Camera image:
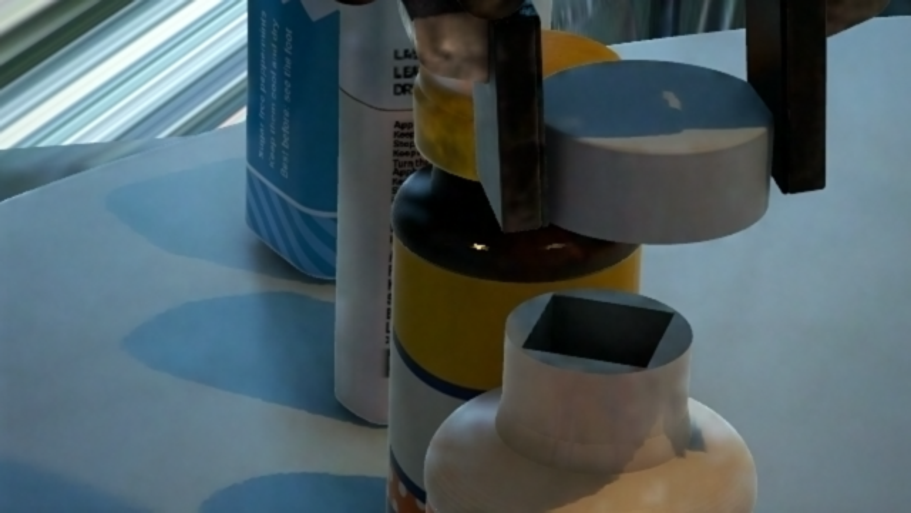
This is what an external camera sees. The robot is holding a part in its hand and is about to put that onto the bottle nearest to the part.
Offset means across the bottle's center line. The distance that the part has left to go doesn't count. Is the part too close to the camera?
Yes.
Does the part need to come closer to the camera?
No.
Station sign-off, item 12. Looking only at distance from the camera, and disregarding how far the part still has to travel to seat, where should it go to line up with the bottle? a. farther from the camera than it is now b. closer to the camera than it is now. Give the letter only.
a
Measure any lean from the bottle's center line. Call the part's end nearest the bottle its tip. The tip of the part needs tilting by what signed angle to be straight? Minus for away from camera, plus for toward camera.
-1.6°
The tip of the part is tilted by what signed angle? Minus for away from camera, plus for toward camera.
+1.6°
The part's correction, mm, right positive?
-6 mm
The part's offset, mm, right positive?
6 mm
